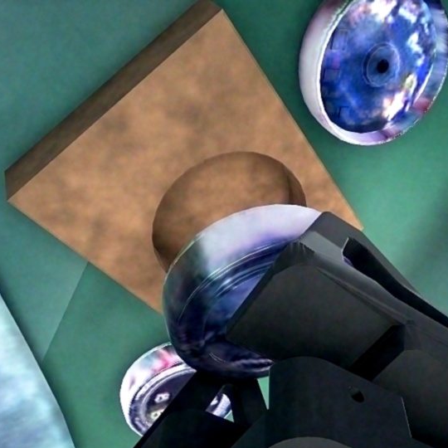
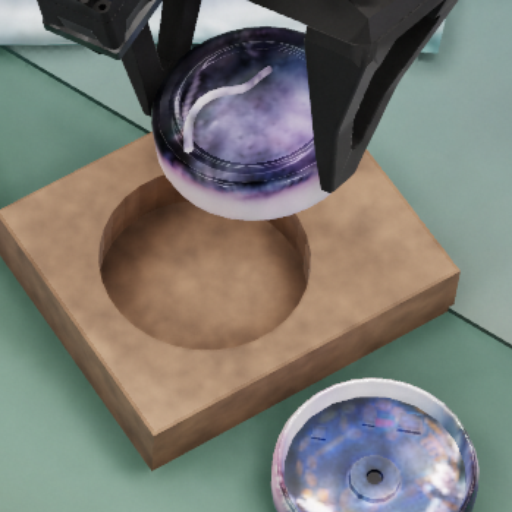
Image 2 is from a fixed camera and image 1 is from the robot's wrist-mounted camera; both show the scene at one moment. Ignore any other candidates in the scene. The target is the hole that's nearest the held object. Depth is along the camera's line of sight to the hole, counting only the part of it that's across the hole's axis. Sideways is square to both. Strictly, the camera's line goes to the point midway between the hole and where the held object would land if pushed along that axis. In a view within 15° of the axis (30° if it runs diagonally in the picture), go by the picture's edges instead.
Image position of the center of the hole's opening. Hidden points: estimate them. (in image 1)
(233,229)
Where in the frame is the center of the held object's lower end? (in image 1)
(260,281)
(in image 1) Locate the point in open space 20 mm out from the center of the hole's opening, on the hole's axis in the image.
(250,254)
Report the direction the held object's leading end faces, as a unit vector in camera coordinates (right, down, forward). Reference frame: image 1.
[-0.32, -0.74, 0.59]
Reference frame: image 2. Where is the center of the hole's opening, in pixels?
(204,258)
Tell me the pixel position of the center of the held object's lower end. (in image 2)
(261,139)
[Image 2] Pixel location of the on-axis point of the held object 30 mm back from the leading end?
(250,77)
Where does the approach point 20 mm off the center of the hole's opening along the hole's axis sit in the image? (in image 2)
(207,225)
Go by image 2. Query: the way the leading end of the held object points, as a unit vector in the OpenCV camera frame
[0.13, 0.55, 0.82]
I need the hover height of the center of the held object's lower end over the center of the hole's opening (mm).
56 mm
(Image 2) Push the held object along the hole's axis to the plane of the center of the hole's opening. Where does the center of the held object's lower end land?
(252,235)
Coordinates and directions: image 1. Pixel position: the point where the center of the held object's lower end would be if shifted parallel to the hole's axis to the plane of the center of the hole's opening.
(209,201)
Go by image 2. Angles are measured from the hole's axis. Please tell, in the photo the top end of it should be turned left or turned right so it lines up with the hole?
right
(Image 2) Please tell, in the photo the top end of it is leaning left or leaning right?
left
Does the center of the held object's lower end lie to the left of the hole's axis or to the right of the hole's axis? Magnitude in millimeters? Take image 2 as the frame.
right, 14 mm
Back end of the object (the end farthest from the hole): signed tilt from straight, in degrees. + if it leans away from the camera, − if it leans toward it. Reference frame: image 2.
4°
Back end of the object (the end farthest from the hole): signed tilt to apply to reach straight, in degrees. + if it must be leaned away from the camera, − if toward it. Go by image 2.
-4°
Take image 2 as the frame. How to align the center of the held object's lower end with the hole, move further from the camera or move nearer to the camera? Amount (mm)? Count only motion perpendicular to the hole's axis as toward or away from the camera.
nearer, 10 mm
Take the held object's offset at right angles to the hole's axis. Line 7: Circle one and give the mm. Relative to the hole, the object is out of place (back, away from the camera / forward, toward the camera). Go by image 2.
Back, away from the camera, 10 mm
